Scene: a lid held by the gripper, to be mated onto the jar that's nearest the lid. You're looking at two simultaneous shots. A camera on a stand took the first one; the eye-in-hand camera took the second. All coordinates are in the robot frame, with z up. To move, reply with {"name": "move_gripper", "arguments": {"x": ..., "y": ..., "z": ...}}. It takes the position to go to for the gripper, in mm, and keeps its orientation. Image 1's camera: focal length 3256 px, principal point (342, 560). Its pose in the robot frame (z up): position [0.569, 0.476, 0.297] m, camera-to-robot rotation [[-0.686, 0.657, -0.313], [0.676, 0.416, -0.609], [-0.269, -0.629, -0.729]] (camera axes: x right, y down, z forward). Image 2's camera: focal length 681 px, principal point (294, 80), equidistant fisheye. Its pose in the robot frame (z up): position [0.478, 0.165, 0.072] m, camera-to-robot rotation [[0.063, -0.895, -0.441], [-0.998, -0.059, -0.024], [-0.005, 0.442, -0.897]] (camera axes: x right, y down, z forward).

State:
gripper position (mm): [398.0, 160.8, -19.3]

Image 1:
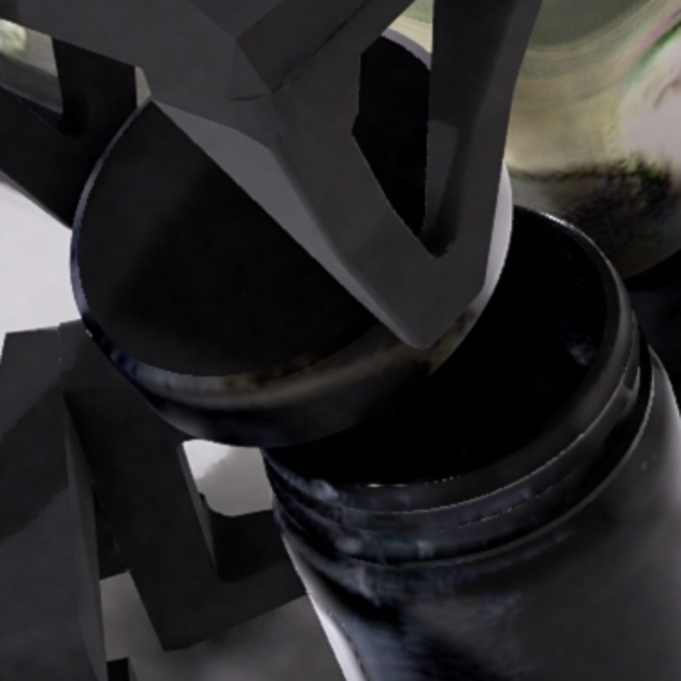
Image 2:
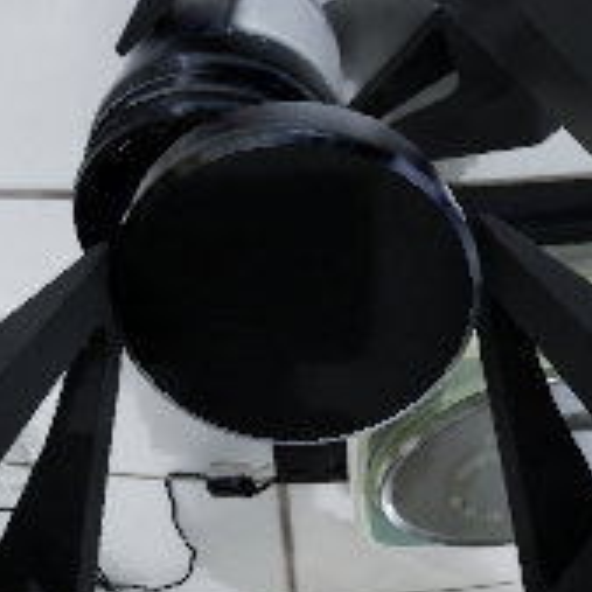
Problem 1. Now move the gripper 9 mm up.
{"name": "move_gripper", "arguments": {"x": 398.0, "y": 160.8, "z": -10.3}}
